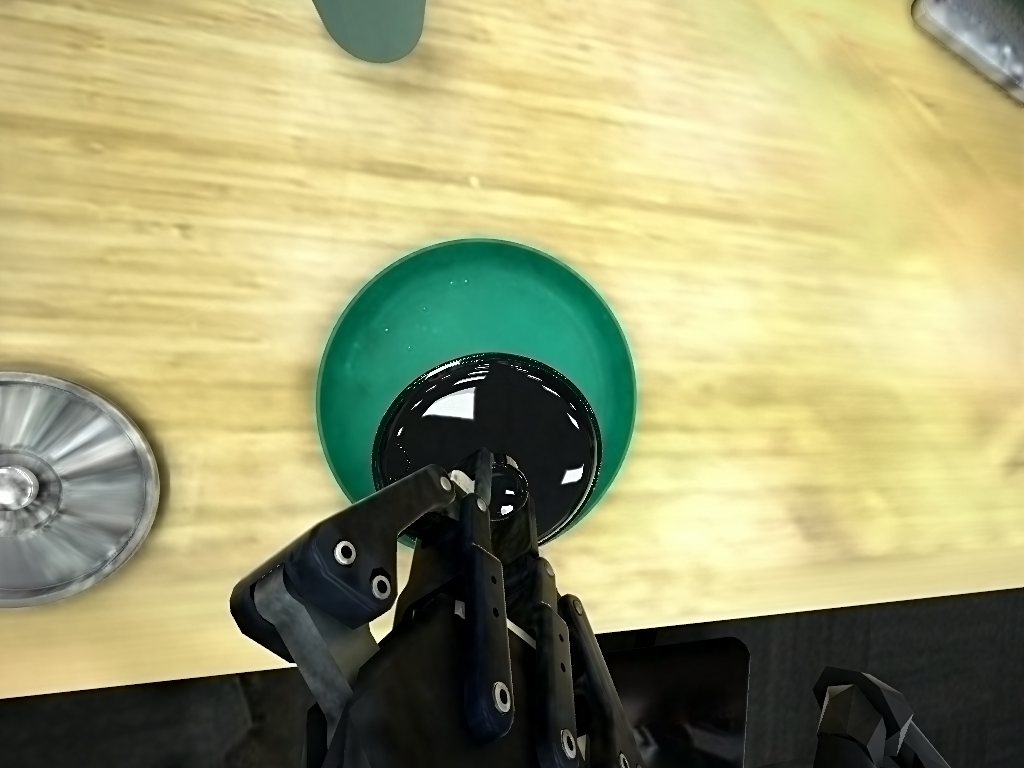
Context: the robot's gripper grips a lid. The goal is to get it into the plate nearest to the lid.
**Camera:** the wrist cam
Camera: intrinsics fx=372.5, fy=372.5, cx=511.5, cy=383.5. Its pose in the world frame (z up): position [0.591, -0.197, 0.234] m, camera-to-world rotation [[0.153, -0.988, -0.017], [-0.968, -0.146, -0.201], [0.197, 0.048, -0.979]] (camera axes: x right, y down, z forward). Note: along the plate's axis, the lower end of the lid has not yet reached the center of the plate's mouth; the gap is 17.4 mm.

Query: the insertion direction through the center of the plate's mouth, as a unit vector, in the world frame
[0.00, 0.00, -1.00]

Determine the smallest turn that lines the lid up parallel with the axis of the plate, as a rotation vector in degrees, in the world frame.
[1, 15, 0]

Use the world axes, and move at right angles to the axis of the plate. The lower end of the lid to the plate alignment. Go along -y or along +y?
+y

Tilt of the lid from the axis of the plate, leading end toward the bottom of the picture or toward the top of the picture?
Up

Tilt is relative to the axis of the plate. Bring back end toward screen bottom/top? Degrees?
Toward screen top, 14°

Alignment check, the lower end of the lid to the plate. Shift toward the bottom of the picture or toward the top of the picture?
Up

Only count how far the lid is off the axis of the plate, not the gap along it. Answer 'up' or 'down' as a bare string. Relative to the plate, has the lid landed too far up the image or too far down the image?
down

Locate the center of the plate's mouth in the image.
[490, 402]

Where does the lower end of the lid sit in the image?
[491, 464]

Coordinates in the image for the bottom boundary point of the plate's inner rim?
[490, 556]

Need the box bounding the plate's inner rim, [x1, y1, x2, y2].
[320, 243, 633, 557]

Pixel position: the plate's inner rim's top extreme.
[489, 241]

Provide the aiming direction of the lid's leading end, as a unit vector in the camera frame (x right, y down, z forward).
[-0.14, -0.29, 0.95]

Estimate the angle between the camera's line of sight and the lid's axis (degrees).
30°

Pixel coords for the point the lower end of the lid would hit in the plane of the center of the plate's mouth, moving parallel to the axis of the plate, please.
[487, 456]
